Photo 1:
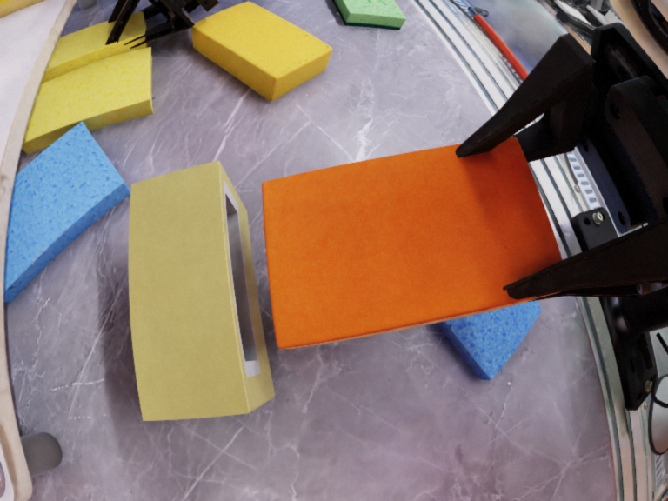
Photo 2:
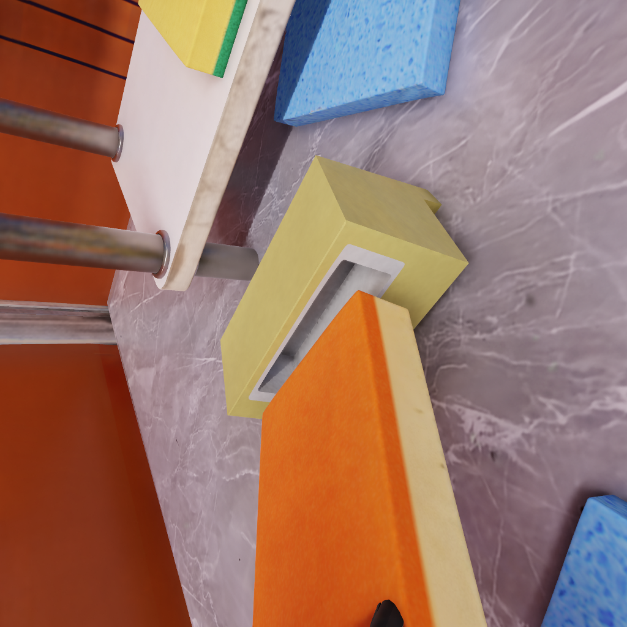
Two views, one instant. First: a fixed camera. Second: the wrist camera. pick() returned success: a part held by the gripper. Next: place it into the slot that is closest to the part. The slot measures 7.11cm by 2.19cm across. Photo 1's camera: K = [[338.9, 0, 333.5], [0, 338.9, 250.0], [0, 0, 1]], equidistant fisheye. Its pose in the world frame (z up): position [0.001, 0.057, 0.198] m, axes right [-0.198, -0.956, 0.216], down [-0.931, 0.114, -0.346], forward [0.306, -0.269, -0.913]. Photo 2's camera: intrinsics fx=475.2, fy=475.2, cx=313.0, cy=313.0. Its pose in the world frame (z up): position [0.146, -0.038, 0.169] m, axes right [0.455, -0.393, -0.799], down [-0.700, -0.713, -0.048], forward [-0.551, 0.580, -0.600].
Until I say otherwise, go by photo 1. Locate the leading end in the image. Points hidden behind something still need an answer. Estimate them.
(272, 265)
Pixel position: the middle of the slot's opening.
(239, 277)
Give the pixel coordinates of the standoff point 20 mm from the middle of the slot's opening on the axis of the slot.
(285, 268)
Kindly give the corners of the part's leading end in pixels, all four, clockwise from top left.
(259, 181), (274, 201), (289, 349), (273, 348)
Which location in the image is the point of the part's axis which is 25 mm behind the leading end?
(331, 254)
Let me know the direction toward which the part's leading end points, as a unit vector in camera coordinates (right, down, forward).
[-0.98, 0.18, 0.11]
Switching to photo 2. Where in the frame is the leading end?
(328, 364)
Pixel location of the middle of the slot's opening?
(319, 337)
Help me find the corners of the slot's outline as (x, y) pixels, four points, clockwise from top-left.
(340, 258), (393, 274), (303, 397), (256, 391)
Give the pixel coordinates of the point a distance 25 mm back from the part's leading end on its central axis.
(333, 424)
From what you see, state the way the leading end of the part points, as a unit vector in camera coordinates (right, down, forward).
[-0.04, -0.68, 0.73]
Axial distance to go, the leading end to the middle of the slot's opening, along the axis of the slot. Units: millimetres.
15 mm
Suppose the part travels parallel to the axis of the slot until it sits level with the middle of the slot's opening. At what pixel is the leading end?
(319, 333)
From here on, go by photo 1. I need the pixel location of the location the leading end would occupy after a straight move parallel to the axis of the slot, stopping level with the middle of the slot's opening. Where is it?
(237, 271)
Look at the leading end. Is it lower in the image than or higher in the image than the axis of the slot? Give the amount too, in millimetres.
Higher, 2 mm
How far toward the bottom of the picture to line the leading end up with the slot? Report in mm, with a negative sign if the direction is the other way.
+2
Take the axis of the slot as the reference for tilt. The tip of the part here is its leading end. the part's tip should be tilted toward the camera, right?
yes
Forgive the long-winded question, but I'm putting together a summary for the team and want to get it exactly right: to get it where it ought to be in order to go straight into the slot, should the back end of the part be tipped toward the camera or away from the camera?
Away
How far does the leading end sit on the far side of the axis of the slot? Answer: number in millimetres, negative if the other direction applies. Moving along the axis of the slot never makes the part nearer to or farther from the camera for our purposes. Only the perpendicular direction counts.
-1
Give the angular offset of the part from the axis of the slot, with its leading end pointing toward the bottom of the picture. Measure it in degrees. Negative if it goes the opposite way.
0
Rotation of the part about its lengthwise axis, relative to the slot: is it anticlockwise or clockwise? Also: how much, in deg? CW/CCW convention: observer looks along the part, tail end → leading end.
Clockwise, 1°
